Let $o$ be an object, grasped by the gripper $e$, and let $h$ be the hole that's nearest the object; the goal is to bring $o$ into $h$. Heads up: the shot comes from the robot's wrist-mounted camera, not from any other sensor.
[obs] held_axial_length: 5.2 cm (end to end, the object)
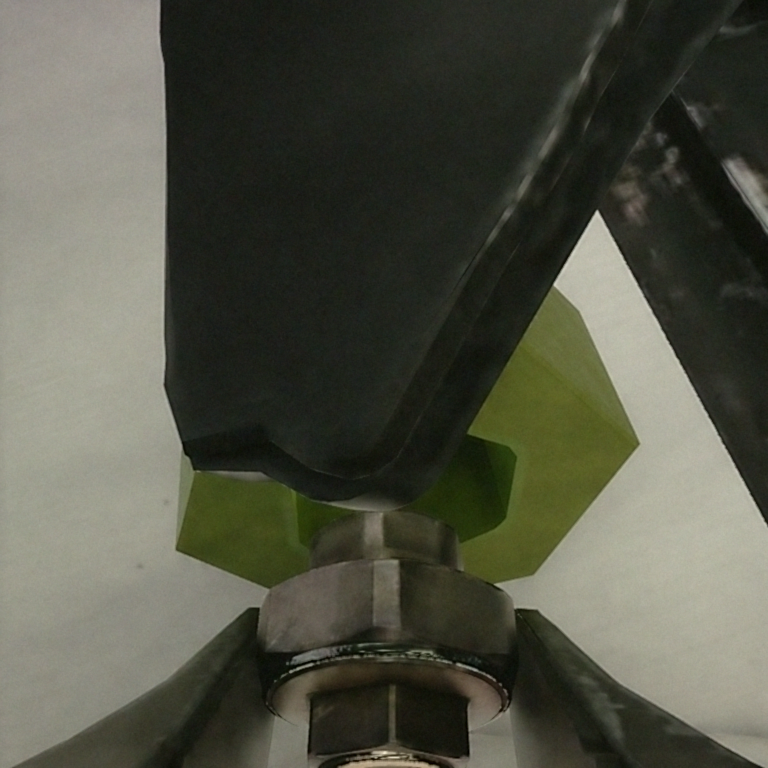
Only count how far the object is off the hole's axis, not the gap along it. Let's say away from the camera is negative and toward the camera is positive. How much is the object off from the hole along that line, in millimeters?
+1 mm
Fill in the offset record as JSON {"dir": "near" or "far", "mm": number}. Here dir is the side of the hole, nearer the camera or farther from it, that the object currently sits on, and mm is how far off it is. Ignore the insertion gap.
{"dir": "near", "mm": 1}
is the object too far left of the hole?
yes
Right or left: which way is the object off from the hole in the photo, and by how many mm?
Left, 4 mm
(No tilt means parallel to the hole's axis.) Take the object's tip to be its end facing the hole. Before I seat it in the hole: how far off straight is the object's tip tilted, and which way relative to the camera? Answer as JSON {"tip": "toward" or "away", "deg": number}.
{"tip": "toward", "deg": 3}
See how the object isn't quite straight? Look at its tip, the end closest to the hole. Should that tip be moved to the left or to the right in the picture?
Left
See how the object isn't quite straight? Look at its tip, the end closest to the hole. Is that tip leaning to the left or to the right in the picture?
Right
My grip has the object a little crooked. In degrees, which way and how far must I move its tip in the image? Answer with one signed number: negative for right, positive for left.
8°
